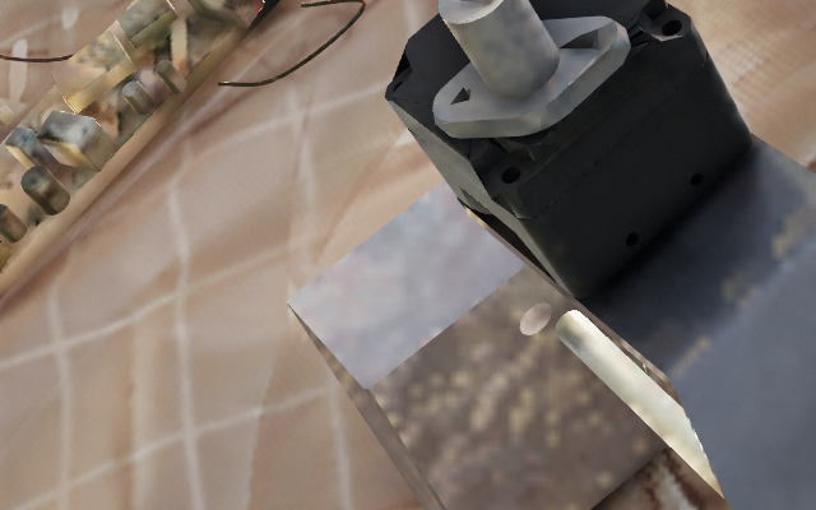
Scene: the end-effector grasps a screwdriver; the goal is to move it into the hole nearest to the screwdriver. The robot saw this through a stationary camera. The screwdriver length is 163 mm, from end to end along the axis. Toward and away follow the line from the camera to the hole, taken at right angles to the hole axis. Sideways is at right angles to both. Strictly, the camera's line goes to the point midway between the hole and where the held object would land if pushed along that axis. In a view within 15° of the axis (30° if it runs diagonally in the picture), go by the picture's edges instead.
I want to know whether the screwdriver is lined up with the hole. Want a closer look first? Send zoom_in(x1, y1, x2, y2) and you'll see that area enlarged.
zoom_in(480, 260, 640, 420)
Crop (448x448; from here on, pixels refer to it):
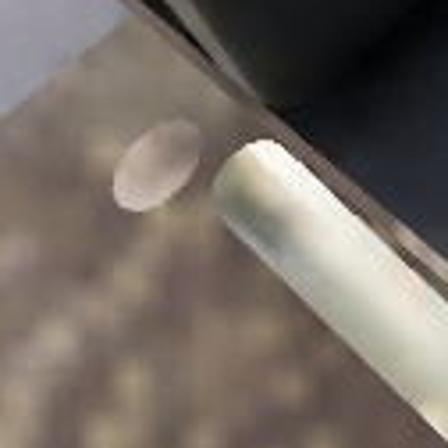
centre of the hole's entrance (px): x=158, y=165
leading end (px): x=247, y=180
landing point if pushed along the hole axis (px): x=220, y=154
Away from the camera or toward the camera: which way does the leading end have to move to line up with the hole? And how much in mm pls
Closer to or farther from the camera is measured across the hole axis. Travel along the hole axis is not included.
4.1 mm toward
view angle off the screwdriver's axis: 50 deg
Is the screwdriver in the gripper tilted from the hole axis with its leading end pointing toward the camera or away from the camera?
away
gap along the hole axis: 3.2 mm
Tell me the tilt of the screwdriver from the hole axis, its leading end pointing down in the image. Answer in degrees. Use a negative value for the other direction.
1
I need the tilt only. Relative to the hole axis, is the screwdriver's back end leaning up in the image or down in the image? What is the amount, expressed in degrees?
1 deg up
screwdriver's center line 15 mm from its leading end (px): x=383, y=300
